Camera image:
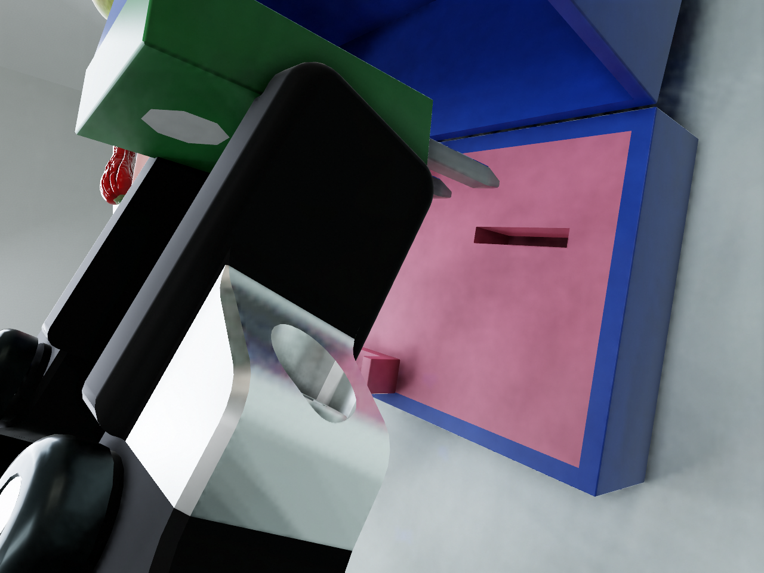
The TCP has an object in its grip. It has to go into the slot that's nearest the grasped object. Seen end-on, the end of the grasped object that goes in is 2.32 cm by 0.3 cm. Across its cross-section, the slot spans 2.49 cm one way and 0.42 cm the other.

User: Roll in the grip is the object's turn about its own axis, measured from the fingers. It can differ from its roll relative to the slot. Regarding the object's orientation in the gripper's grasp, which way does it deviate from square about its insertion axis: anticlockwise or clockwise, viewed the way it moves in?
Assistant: Anticlockwise

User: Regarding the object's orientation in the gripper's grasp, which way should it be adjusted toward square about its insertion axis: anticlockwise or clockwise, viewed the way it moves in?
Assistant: Clockwise

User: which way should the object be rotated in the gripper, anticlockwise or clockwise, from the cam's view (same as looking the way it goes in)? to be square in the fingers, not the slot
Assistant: clockwise

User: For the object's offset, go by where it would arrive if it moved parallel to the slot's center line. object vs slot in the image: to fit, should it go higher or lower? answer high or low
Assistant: low

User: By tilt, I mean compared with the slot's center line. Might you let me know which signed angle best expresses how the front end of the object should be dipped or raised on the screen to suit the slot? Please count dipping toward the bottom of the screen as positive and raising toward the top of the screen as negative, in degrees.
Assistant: -3°

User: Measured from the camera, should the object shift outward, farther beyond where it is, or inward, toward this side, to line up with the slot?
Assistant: Outward

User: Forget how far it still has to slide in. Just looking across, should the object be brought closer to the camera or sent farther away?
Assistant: farther away

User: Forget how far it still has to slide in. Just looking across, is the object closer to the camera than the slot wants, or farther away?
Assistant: closer

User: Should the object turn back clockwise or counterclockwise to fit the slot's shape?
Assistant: clockwise

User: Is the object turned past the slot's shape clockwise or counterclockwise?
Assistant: counterclockwise
